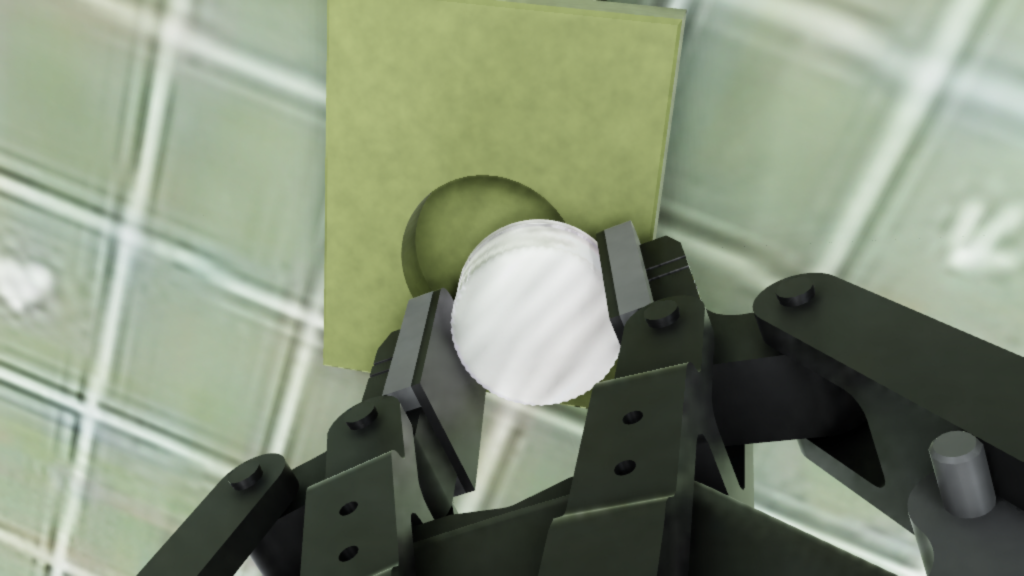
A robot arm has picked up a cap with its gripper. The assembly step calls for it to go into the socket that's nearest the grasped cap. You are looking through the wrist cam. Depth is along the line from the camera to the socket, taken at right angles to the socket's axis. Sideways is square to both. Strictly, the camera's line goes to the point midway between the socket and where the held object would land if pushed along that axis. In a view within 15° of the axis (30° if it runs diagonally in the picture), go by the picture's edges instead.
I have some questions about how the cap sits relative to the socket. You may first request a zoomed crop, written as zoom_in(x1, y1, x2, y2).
zoom_in(330, 80, 770, 520)
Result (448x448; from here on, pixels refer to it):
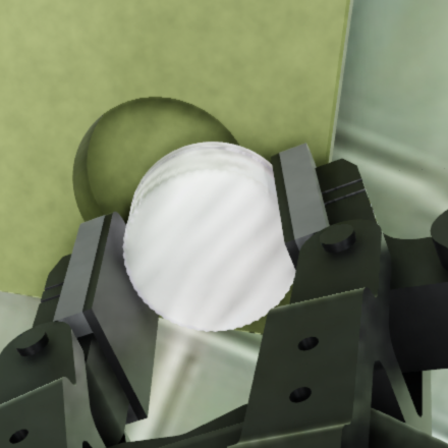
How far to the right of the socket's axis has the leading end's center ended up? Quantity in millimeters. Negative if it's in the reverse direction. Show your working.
Leading end at (213, 220), socket at (160, 186)
Gap along the axis ≈ 2.7 mm
Pushed straight in, it lands at (215, 215)
Its miss has a component of 61.7 px right
Scale that way ≈ 5.22 px/mm
Offset = 61.7 / 5.22 = 11.8 mm
=> 11.8
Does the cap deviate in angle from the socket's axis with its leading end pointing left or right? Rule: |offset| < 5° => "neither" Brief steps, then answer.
Leading end at (213, 220)
10 mm back along its center line: (211, 241)
If it were straight, that would be at (203, 240)
The difference has a component of 8.1 px right
At about 5.56 px/mm, that's 8.1 / 5.56 = 1.5 mm
Its tail end leans asin(1.5 / 10) = 9° that way, so its leading end points left
=> left
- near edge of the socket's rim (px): (204, 110)
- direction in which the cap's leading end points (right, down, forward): [0.05, -0.37, 0.93]
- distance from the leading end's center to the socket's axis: 11.8 mm
